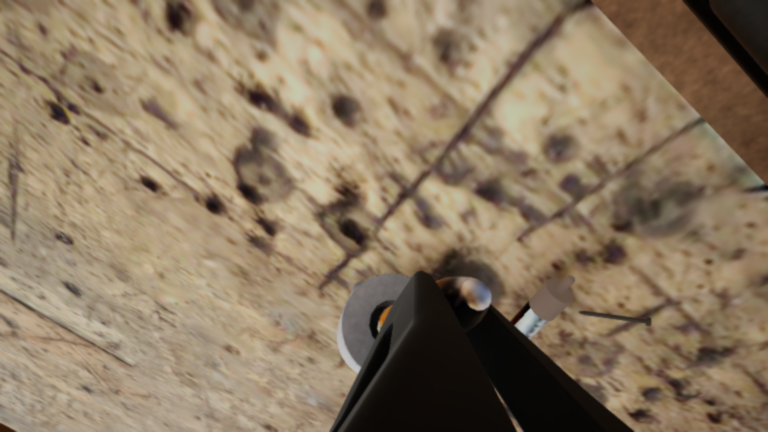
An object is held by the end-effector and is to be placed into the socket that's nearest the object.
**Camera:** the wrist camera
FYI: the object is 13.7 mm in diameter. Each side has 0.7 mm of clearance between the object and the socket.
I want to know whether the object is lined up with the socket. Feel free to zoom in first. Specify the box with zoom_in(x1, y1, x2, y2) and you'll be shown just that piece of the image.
zoom_in(320, 250, 460, 390)
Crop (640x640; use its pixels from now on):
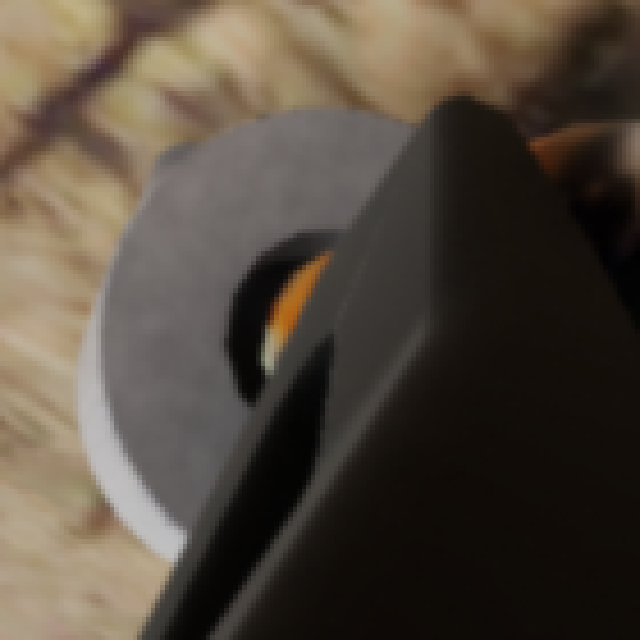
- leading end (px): (358, 354)
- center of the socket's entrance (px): (334, 338)
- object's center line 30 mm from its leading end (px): (553, 281)
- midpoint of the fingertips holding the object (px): (548, 250)
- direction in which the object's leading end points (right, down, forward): [-0.30, 0.37, 0.88]
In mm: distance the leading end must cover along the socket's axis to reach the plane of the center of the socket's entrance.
Hard to tell when looking along the axis: probably 2 to 15 mm. A side view would help.
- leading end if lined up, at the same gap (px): (349, 328)
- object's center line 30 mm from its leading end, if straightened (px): (467, 290)
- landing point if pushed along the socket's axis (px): (344, 363)
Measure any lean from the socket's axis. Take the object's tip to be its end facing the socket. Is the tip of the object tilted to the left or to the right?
The tip is tilted to the left.
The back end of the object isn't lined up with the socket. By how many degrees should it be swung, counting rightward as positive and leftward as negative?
-8.7°
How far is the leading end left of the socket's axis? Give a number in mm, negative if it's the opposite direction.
-0.6
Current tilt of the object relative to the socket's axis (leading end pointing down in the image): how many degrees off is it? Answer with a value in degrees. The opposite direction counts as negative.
1.1
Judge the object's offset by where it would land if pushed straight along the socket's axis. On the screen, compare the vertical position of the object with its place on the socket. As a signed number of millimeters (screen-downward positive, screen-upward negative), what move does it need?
-1.6 mm
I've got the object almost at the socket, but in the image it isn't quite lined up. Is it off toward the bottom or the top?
bottom
